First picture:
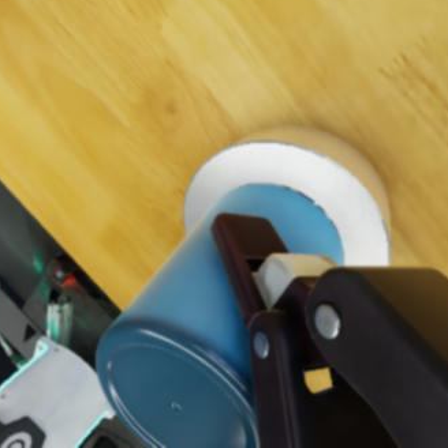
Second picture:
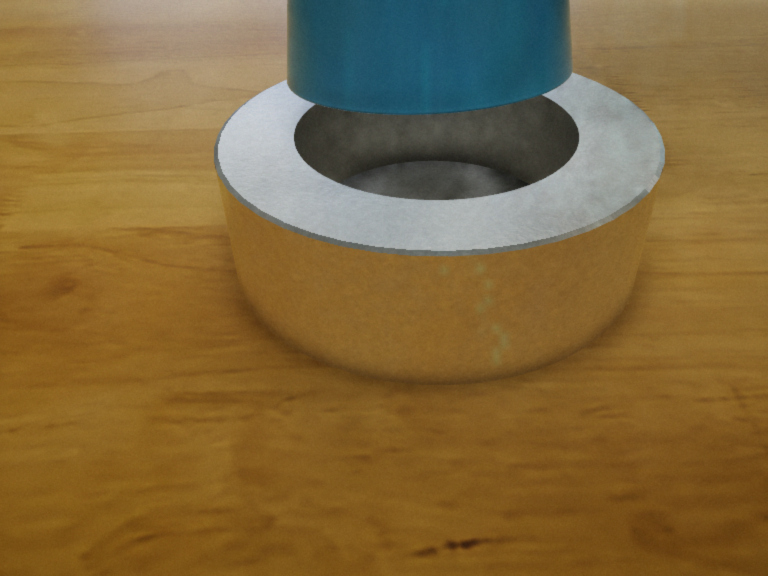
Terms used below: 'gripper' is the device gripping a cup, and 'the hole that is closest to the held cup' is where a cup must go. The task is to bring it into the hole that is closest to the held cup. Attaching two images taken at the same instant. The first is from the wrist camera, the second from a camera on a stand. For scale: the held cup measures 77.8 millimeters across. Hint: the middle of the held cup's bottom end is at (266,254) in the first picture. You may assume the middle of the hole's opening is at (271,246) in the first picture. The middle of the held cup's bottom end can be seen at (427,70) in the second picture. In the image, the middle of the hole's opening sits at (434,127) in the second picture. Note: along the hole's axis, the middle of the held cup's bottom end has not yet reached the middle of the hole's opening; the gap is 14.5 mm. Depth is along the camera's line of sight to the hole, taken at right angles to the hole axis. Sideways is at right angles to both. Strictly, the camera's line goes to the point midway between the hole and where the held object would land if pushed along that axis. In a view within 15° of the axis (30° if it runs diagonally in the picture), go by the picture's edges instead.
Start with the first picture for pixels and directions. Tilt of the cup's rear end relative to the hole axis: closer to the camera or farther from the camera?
Closer
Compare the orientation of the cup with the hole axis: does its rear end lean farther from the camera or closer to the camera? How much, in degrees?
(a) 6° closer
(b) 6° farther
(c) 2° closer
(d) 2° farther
a
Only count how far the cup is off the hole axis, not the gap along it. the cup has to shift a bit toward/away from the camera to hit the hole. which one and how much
away, 5.6 mm
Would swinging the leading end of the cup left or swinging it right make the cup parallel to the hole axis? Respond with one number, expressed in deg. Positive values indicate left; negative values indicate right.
-1
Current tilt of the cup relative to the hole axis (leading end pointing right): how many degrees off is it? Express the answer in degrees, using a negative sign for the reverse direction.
-1
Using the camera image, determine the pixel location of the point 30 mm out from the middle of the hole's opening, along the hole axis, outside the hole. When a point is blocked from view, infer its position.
(250,279)
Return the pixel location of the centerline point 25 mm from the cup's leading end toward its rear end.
(250,282)
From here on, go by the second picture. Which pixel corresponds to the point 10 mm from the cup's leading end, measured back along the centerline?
(426,32)
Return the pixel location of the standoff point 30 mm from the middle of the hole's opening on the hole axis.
(436,18)
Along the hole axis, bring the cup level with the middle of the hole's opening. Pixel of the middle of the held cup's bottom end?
(427,119)
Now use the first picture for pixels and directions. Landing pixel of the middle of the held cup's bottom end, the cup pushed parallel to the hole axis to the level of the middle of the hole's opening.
(275,240)
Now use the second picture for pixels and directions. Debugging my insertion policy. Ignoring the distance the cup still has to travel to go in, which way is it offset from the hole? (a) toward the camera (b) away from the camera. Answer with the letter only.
b
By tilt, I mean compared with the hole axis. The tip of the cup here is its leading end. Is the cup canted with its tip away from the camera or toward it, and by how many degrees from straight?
Tip toward the camera, 6°
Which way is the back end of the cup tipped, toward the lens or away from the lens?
Away from the lens
